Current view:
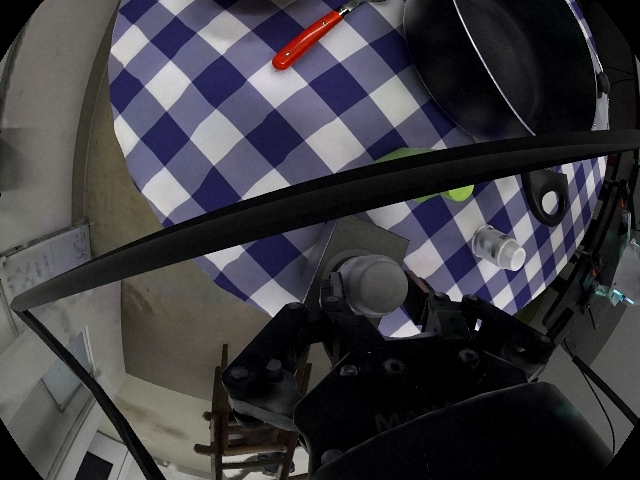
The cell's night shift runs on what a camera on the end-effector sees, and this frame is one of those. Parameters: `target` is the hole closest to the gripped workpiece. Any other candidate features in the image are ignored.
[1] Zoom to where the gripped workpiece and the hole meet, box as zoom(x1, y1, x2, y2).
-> zoom(320, 230, 440, 350)
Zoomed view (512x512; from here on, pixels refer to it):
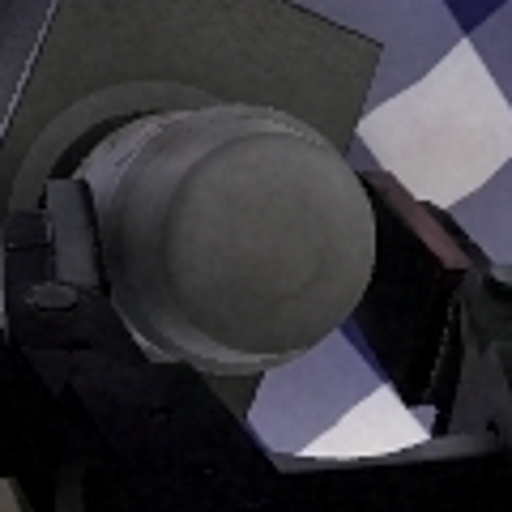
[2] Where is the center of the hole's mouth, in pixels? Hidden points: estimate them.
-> (153, 227)
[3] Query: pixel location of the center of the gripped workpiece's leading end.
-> (180, 232)
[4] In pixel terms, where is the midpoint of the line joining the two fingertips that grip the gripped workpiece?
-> (213, 225)
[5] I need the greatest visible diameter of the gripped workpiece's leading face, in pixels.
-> 241 px
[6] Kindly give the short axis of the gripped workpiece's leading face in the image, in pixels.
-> 235 px
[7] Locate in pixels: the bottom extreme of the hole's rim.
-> (153, 344)
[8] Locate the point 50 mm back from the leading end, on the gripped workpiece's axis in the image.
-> (239, 240)
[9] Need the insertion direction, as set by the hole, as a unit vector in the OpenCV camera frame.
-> [-0.10, 0.13, 0.99]
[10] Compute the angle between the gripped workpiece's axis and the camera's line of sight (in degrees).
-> 10°
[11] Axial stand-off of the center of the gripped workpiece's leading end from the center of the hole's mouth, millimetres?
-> Hard to tell from nearly end-on: roughly 2 to 25 mm. A side view would settle it.
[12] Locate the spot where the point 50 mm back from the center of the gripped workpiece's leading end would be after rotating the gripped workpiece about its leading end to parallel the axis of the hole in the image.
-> (270, 246)
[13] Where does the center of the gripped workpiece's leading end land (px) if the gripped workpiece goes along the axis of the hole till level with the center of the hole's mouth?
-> (163, 230)
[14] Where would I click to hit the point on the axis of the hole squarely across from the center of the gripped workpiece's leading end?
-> (169, 229)
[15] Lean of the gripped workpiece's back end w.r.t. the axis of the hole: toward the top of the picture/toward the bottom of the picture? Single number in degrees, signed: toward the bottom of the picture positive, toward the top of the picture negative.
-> -1
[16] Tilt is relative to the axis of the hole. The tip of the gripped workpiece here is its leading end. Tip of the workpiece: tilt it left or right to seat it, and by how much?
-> Left by 5°
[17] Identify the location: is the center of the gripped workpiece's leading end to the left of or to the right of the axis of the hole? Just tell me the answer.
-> right
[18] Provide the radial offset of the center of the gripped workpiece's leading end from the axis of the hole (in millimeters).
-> 2 mm
